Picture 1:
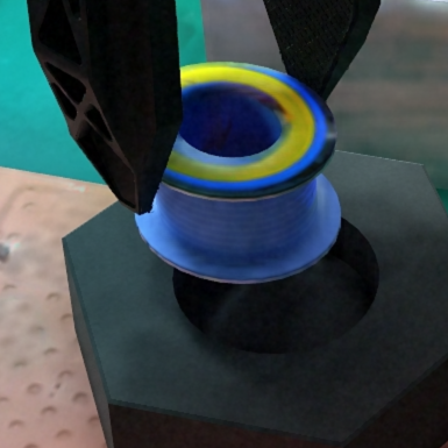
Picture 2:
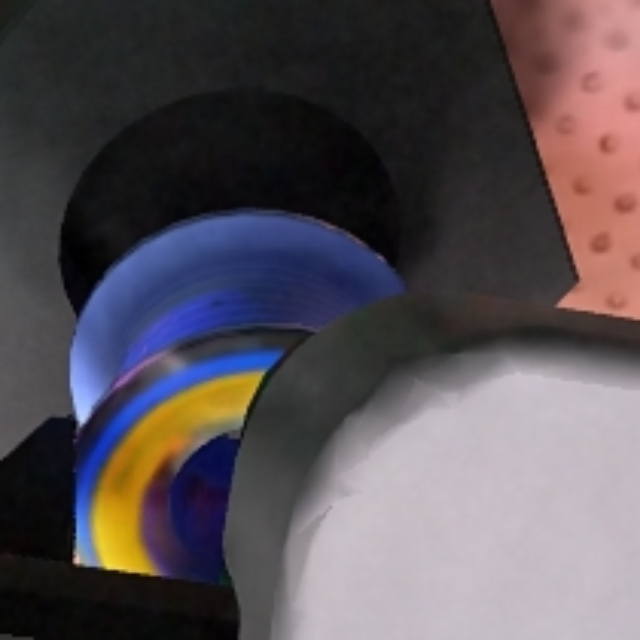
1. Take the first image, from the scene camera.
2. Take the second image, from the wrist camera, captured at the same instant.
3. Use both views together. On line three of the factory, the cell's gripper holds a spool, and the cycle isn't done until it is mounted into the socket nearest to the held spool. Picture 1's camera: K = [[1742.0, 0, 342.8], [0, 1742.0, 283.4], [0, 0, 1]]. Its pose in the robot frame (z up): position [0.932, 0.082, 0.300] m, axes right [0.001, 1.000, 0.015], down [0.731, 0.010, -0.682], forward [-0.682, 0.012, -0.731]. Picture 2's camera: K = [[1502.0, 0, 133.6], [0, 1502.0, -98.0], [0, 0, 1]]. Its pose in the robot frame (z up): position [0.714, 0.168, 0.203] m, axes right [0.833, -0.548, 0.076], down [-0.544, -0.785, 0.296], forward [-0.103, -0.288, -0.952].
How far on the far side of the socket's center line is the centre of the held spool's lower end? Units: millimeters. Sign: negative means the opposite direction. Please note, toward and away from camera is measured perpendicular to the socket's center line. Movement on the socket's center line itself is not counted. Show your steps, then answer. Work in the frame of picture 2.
Picture 2: leading end at (249, 366), socket at (231, 244)
Picture 1: leading end at (238, 213), socket at (276, 274)
Let g be the gap along the axis, d the offset away from picture 2's camera, and s the offset to the right in picture 2
s ≈ -1.7 mm
In picture 2 it looks 14.5 mm out along the axis: 0.52 g + 0.86 d + 0.01 s = 14.5
In picture 1 it looks -7.6 mm across the axis (right is positive): -0.93 d - 0.37 s = -7.6
Solving: g = 13.3 mm, d = 8.8 mm
Final answer: 8.8
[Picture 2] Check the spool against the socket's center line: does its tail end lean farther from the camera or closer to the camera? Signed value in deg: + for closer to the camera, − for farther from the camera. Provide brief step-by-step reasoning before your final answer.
Leading end at (249, 366)
10 mm back along its center line: (251, 417)
If it were straight, that would be at (261, 417)
The difference has a component of 2.9 px closer to the camera
At about 7.33 px/mm, that's 2.9 / 7.33 = 0.4 mm
Its tail end leans asin(0.4 / 10) = 2° that way, so its leading end points farther from the camera
Final answer: 2
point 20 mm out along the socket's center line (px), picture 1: (274, 206)
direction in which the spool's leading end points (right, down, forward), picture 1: [-0.09, 0.74, 0.66]
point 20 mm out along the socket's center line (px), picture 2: (255, 333)
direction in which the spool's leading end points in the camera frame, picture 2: [0.04, -0.29, 0.96]
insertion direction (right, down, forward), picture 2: [-0.08, -0.30, 0.95]
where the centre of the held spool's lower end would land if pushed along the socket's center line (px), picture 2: (233, 306)
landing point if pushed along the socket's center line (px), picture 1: (239, 258)
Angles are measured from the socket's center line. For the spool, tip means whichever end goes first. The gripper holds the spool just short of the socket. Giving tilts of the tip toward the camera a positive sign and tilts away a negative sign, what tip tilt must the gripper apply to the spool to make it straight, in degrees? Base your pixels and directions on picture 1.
-5°
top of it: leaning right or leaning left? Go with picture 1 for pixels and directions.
right
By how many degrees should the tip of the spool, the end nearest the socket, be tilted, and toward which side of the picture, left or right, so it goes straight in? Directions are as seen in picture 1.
5° to the right
